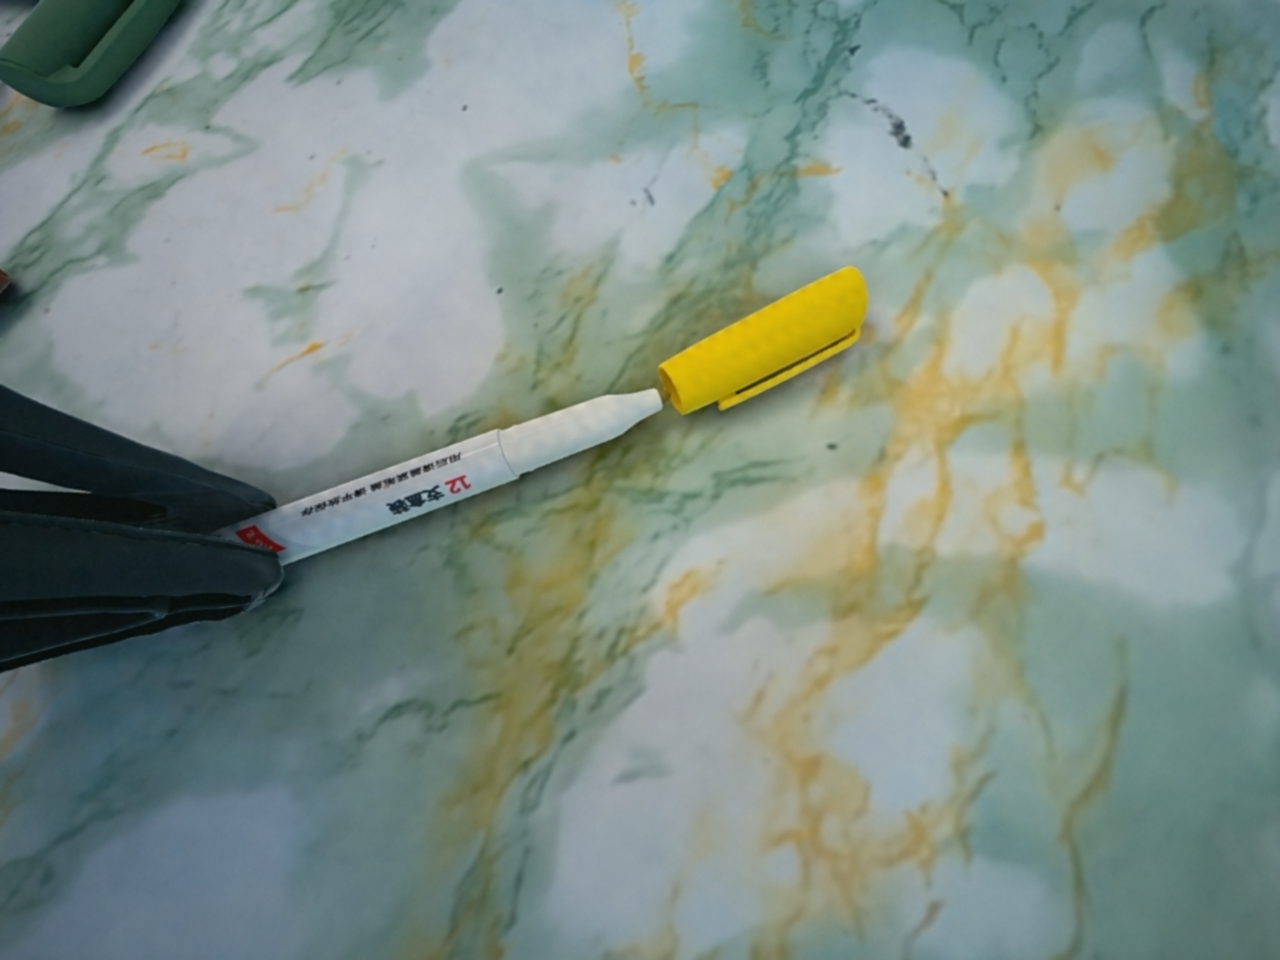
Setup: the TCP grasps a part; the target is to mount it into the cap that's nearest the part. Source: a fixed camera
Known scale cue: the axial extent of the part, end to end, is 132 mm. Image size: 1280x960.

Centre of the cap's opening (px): (670, 390)
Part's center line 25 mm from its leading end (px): (547, 439)
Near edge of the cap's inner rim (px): (675, 388)
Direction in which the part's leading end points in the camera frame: [0.94, -0.34, 0.01]
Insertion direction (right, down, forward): [0.88, -0.46, 0.07]
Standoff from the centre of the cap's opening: 0.6 mm
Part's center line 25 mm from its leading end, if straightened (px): (553, 454)
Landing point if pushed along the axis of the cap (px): (673, 392)

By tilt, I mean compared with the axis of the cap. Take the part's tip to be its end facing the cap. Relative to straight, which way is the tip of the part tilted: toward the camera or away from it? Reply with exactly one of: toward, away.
toward

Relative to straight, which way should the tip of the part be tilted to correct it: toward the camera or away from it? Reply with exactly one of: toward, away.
away

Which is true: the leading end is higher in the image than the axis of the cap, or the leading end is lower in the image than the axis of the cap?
Lower

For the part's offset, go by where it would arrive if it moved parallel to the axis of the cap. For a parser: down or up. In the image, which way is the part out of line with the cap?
down

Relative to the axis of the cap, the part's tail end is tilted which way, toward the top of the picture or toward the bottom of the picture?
Up

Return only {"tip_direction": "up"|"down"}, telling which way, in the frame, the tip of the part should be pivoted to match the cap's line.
{"tip_direction": "up"}

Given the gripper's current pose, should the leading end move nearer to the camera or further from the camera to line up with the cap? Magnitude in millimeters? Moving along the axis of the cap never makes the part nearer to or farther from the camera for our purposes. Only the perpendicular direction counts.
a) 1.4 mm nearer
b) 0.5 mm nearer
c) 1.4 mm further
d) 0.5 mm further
c

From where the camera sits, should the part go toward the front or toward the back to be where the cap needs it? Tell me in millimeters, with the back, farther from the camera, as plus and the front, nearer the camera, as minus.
+1.4 mm
